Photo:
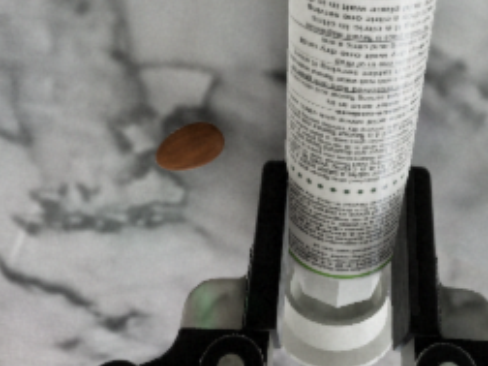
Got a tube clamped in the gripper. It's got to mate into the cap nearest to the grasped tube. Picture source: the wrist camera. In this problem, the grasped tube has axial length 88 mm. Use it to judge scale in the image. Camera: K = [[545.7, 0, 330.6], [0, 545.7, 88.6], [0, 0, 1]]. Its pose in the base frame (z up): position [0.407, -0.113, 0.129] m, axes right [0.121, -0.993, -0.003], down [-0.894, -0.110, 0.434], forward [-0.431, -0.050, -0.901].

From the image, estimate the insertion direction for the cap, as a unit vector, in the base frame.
[-0.99, -0.10, 0.04]
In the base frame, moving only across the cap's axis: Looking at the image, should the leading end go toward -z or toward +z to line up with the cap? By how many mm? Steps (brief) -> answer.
Move to the right ≈ -0.2 mm, along [0.10, -0.99, 0.04]
Move further from the camera ≈ 2.2 mm, along [-0.03, -0.04, -1.00]
z: -0.2 × 0.04 + 2.2 × -1.0 = -2.2 mm
=> -z, 2.2 mm
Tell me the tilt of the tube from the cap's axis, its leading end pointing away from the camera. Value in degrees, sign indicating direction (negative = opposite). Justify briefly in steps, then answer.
Leading end at x=337, y=270
50 mm back along its center line: x=352, y=111
If it were straight, that would be at x=344, y=100
The difference has a component of 9.7 px nearer to the camera
At about 1.89 px/mm, that's 9.7 / 1.89 = 5.1 mm
Its back end leans asin(5.1 / 50) = 6° that way, so its leading end points further from the camera
=> +6
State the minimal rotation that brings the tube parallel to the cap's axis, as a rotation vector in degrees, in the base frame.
[0, 6, 2]
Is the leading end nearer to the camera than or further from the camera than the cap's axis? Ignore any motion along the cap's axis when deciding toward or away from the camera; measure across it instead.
nearer
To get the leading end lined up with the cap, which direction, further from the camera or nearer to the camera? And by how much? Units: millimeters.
further, 2.2 mm
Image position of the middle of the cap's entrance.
x=336, y=285
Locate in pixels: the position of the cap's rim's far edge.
x=337, y=254
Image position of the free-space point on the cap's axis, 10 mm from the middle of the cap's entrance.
x=337, y=256
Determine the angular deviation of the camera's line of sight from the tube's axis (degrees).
42°
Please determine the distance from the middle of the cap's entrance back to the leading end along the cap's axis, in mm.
7.2 mm
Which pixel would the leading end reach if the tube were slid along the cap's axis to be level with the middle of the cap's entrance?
x=336, y=291
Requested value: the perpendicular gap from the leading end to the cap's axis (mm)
2.2 mm
